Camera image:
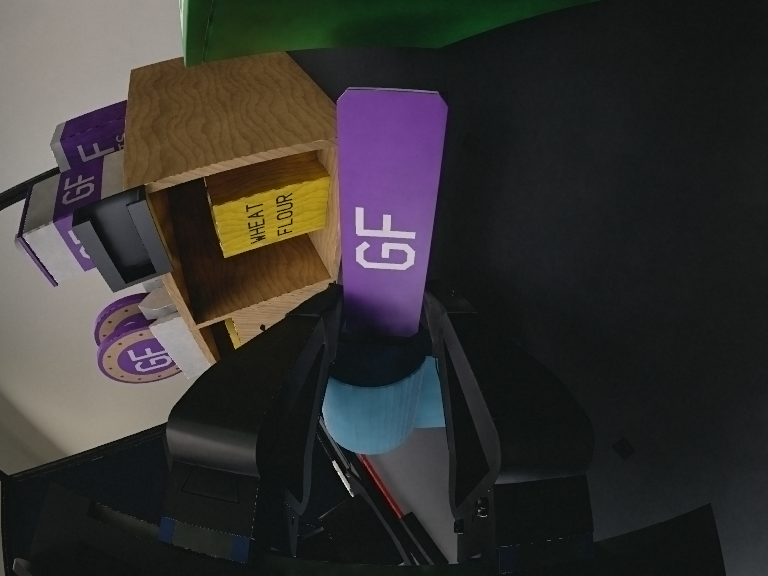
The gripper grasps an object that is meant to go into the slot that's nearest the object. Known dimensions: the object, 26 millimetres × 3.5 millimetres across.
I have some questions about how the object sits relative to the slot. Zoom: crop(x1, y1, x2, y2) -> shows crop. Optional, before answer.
crop(190, 30, 590, 430)
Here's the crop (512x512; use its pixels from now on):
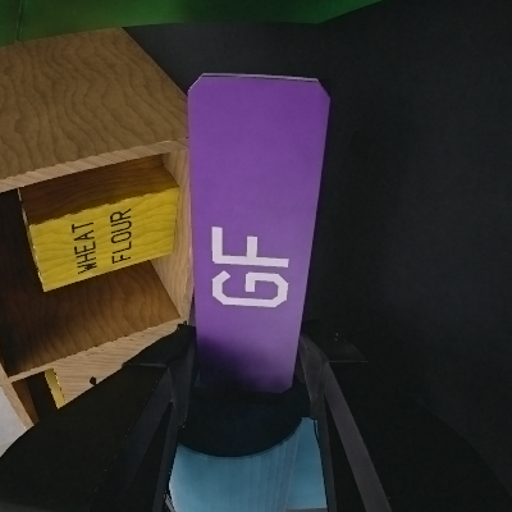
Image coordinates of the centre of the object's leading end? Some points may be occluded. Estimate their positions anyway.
(245, 386)
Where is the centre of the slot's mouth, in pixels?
(229, 395)
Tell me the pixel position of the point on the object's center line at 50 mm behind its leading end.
(252, 233)
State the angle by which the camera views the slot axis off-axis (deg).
42 degrees
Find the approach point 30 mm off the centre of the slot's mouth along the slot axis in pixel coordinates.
(229, 311)
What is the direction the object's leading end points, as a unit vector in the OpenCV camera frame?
[-0.04, 0.74, 0.67]
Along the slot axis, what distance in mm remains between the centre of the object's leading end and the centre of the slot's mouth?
1.2 mm
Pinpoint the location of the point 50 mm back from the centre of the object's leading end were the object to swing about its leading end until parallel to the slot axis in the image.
(250, 228)
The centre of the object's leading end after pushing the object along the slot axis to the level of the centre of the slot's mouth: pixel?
(245, 389)
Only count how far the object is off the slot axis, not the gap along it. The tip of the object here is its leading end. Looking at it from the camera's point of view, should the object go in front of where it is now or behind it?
front
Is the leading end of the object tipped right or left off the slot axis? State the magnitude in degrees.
Left, 1 degree
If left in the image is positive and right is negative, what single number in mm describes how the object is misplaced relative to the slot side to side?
-4.5 mm
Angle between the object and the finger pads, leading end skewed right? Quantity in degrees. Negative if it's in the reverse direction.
-2
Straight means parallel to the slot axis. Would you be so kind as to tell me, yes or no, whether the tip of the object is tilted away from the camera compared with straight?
Yes
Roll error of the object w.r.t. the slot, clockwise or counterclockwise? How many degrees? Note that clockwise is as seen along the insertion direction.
0 degrees
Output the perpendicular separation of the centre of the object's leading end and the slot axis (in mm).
5.2 mm
